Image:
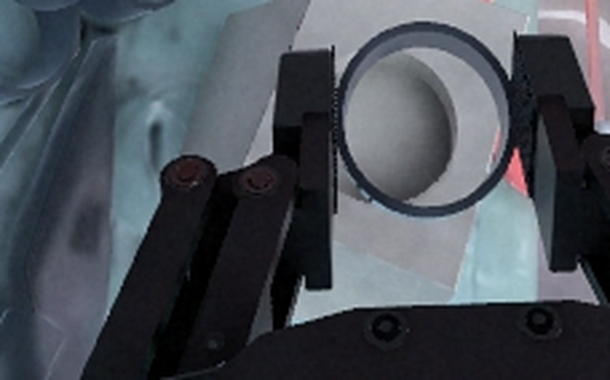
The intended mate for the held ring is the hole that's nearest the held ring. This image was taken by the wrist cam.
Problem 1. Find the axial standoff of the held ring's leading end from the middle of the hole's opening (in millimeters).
41.2
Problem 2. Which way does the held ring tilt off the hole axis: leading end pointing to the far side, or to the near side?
Far side
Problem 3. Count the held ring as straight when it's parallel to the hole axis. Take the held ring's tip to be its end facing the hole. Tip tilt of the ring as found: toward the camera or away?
As found, the tip is tilted 11° away from the camera.
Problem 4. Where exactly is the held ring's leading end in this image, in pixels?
(422, 126)
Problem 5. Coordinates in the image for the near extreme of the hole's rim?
(356, 199)
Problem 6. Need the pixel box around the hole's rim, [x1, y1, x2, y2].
[304, 47, 457, 204]
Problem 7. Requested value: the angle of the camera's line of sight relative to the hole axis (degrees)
17
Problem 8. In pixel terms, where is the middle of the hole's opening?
(381, 122)
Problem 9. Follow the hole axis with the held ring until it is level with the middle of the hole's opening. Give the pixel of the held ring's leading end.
(399, 188)
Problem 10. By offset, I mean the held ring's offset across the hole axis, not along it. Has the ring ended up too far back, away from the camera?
No
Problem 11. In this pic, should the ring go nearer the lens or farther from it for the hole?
Farther
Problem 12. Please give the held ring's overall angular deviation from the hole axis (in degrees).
11
